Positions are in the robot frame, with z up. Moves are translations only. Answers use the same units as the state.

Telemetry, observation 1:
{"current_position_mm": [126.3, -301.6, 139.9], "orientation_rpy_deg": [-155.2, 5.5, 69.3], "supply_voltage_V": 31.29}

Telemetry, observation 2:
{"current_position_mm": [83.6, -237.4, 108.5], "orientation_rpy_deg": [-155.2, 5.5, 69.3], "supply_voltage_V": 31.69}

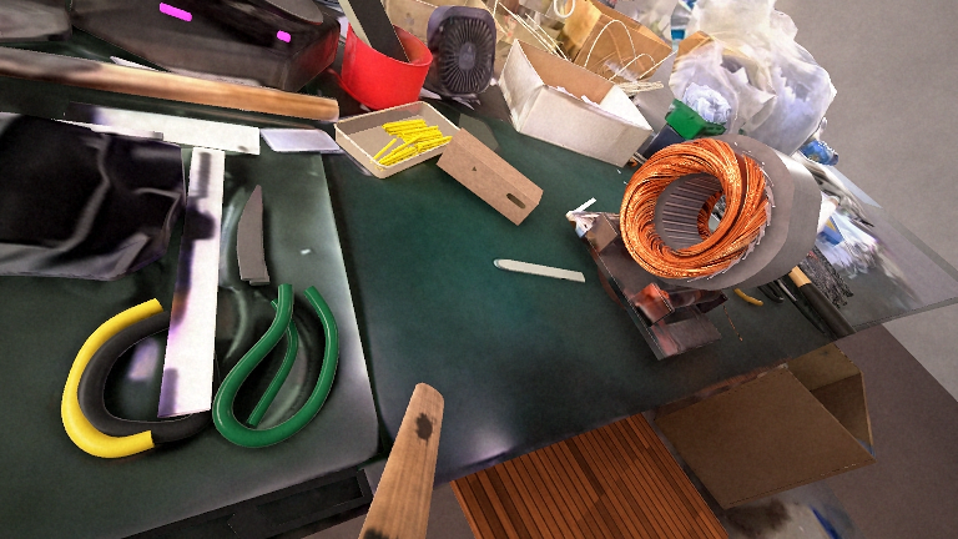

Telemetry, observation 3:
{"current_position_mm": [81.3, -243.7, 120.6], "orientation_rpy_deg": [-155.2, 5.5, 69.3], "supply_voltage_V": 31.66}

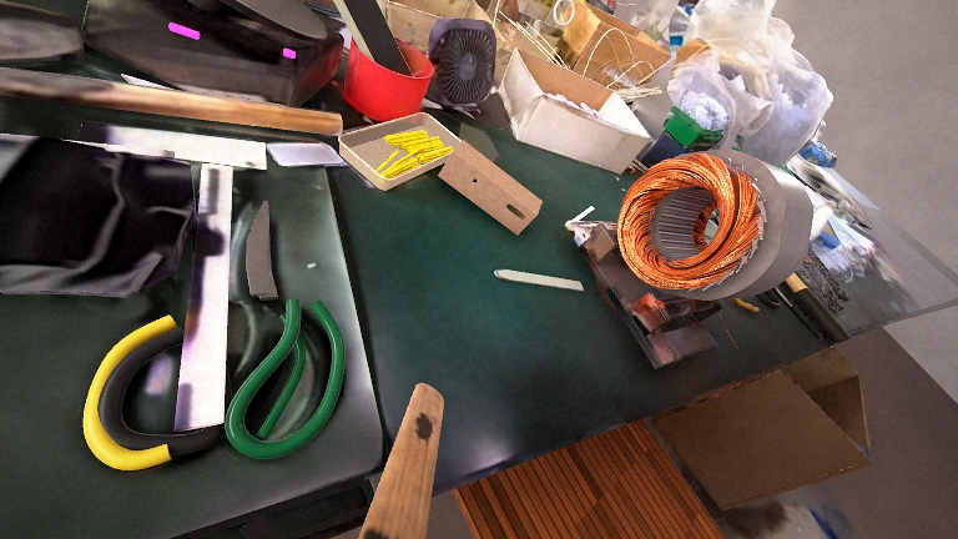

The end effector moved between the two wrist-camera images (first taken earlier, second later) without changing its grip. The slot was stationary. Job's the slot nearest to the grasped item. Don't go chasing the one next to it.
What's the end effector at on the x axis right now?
81.3

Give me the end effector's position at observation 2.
[83.6, -237.4, 108.5]
